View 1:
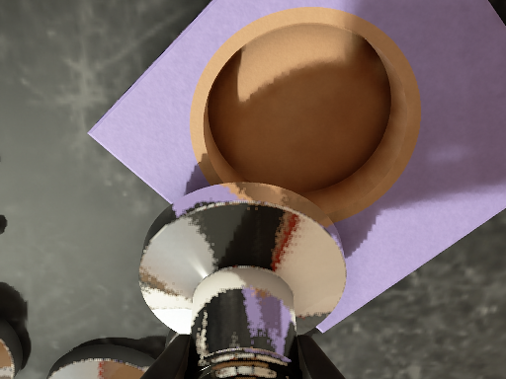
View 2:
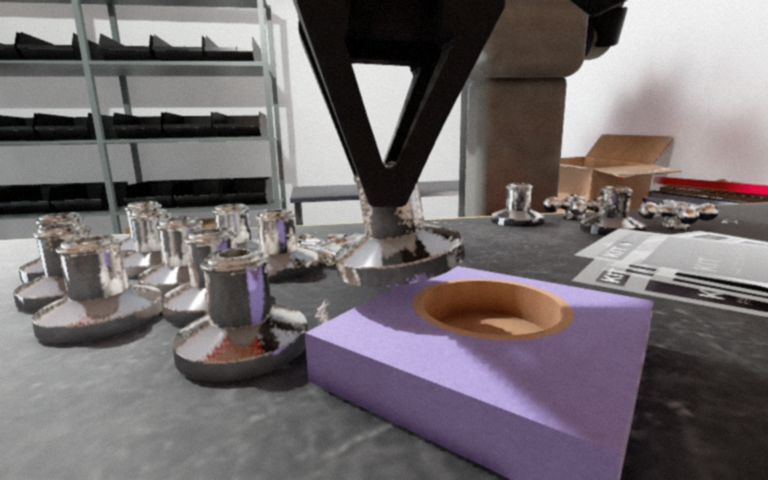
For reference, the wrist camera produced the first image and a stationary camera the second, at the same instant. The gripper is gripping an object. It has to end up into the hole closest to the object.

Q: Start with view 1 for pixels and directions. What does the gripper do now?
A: Tilt the object's tail end 8.6° closer to the camera, pivoting on its leading end. Shift the object 21.5 mm right and 32.3 mm closer to the camera. Then slide it straight in.
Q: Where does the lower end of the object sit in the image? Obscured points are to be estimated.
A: (243, 263)
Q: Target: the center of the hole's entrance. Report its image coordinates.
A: (305, 129)
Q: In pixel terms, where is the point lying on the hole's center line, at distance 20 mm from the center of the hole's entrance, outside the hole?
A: (313, 156)
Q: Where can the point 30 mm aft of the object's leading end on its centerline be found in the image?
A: (243, 354)
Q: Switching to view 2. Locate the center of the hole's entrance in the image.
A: (489, 303)
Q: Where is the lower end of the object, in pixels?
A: (400, 261)
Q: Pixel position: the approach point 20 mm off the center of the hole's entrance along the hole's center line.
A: (491, 257)
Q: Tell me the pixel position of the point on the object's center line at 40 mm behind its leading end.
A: (385, 171)
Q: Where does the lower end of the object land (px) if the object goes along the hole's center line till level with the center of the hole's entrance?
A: (400, 294)
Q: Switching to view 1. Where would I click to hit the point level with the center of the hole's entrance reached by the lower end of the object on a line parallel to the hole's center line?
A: (243, 233)
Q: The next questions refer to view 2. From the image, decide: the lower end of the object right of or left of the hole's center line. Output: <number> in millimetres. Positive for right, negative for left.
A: -38.3
